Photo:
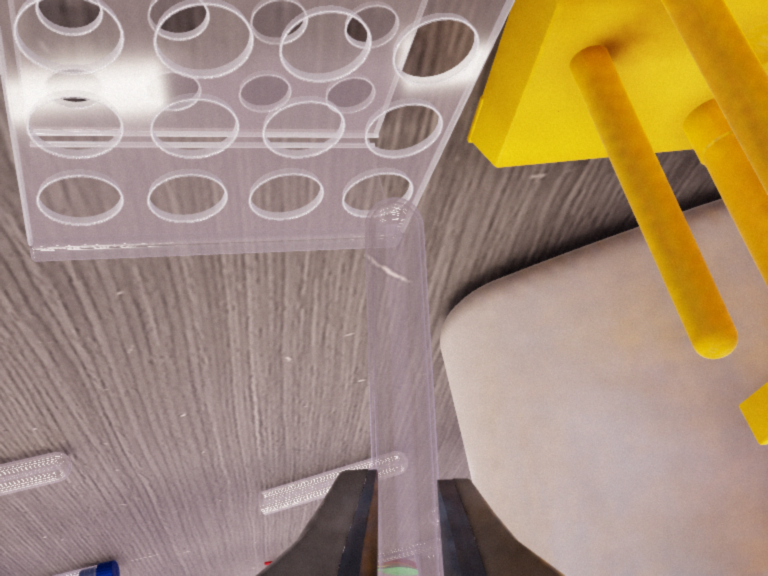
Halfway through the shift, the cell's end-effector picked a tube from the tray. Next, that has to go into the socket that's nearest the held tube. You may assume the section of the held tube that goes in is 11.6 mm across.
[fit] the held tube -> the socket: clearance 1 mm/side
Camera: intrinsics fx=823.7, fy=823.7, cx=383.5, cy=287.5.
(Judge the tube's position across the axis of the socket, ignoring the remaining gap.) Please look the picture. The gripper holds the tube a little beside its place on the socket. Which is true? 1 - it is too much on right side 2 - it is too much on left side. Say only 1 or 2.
1
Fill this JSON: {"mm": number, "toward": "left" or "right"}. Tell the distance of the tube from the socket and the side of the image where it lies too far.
{"mm": 3, "toward": "right"}
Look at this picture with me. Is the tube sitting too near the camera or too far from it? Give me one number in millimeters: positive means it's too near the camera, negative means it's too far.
+2 mm
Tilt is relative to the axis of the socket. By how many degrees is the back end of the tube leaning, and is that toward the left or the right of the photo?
12°, toward the left.
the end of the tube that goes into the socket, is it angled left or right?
right
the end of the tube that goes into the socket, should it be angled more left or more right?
left
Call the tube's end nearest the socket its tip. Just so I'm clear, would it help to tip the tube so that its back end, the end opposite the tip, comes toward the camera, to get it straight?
Yes
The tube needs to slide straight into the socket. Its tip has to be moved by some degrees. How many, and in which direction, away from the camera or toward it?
10 degrees, away from the camera.
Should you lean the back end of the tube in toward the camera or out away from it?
toward
